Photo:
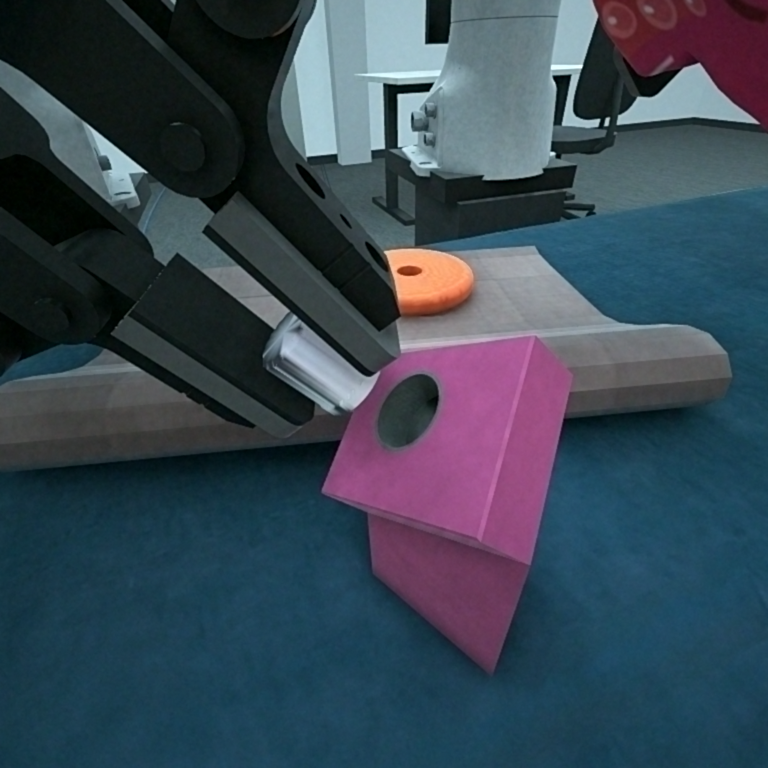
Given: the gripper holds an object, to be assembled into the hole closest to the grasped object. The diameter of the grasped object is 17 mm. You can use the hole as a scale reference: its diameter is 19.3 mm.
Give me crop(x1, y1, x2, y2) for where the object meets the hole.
crop(200, 240, 480, 520)
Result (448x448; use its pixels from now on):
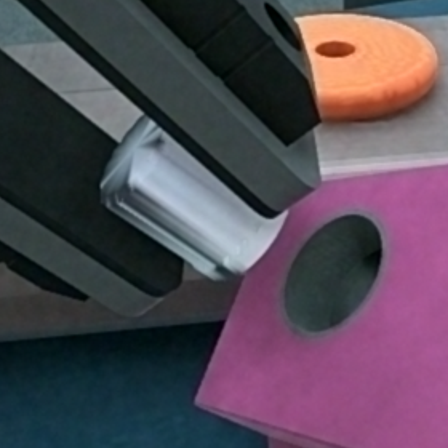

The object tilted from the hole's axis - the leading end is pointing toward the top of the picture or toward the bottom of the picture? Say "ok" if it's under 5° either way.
ok

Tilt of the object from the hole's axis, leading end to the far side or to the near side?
near side

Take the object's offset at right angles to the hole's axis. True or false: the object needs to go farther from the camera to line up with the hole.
True

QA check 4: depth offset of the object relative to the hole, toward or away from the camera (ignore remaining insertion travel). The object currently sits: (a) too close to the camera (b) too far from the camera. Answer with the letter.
a

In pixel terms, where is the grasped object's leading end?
[246, 223]

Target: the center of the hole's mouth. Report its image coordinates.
[330, 271]

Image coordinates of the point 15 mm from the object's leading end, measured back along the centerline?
[155, 161]

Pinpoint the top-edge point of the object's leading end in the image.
[282, 170]

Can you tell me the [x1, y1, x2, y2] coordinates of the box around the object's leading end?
[203, 169, 291, 280]

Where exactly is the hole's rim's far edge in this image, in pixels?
[299, 251]

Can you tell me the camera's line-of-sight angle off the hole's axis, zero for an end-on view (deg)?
52°

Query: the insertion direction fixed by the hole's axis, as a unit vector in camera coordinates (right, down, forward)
[0.69, 0.47, 0.55]

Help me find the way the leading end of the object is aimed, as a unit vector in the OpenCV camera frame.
[0.70, 0.50, 0.51]

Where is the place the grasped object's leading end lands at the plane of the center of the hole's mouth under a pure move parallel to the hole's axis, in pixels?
[332, 279]

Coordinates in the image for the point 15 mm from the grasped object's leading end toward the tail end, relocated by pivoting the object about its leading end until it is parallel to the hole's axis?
[155, 164]
